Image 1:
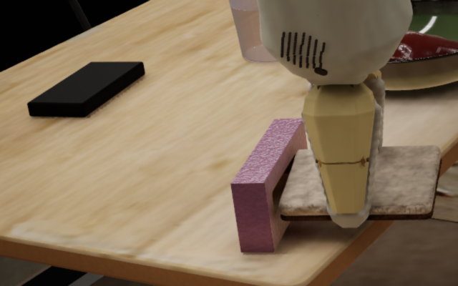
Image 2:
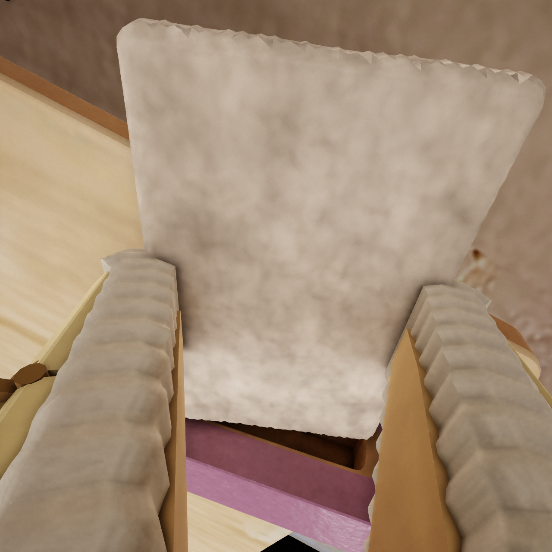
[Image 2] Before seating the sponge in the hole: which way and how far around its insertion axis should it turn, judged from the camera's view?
clockwise 12°

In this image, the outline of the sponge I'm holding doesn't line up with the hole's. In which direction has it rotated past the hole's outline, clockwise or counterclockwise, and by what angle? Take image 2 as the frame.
Counterclockwise, 12°.

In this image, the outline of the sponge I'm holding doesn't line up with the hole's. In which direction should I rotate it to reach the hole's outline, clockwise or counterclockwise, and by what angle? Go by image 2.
Clockwise, 12°.

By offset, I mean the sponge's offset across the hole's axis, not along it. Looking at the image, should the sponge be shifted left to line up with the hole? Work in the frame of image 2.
Yes

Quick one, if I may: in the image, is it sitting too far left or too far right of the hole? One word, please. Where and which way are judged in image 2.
right
